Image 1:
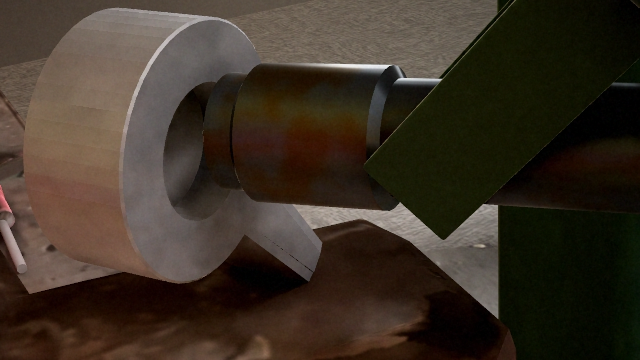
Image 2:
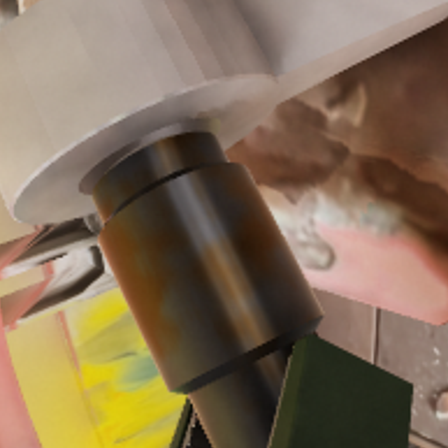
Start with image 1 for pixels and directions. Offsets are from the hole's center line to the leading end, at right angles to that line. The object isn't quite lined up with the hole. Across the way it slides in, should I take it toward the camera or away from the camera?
toward
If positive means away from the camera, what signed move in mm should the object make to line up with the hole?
-2.9 mm
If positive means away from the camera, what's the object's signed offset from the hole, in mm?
+2.9 mm
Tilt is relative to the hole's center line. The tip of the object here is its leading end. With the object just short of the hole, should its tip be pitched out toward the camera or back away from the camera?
Back away from the camera
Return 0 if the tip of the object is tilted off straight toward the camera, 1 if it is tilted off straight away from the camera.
0
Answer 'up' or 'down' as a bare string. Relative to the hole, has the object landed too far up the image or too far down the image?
up
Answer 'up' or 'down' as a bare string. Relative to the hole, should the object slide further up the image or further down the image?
down
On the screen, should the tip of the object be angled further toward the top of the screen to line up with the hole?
Yes
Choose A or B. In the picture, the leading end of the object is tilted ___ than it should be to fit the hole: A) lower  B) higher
A
